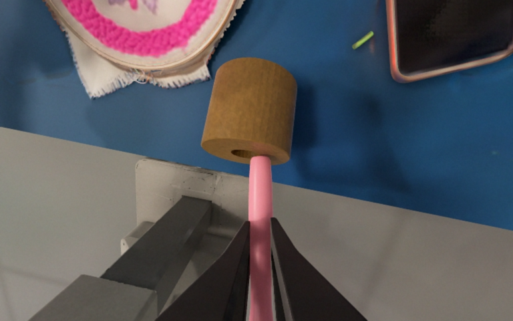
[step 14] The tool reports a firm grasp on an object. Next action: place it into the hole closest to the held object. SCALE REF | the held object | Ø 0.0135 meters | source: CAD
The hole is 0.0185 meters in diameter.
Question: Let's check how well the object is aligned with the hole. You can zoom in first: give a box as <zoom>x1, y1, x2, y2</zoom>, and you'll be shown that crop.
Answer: <zoom>170, 130, 310, 270</zoom>
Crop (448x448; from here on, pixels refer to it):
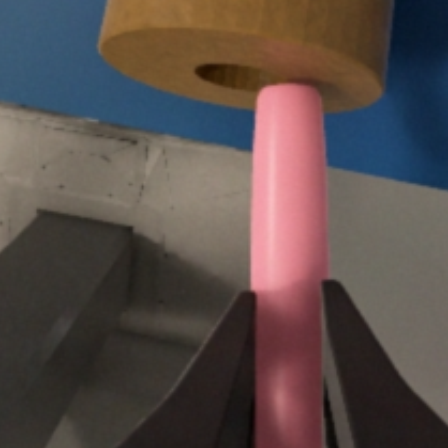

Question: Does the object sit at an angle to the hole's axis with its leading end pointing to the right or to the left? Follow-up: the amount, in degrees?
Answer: 8 degrees left

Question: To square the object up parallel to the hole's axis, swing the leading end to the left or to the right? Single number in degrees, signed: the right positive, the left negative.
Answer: 8

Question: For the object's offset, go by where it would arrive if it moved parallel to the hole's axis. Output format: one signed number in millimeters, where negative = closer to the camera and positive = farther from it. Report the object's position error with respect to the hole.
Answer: -6.2

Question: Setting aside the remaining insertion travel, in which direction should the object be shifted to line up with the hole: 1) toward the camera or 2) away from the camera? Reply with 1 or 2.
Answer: 2

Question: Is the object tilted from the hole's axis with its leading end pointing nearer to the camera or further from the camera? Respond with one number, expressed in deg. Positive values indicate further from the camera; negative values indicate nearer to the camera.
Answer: 0

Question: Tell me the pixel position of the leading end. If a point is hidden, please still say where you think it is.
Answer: (289, 91)

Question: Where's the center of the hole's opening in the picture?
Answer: (241, 78)

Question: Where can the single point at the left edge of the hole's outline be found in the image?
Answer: (193, 71)

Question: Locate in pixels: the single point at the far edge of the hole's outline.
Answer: (241, 90)

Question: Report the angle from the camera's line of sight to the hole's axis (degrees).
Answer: 75

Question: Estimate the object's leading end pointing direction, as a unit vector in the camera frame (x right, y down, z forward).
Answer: [0.00, -0.97, 0.23]

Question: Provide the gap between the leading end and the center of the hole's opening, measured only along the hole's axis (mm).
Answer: 2.7

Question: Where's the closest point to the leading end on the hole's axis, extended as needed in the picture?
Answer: (239, 91)

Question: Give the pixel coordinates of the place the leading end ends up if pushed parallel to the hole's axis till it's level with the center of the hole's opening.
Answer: (291, 77)
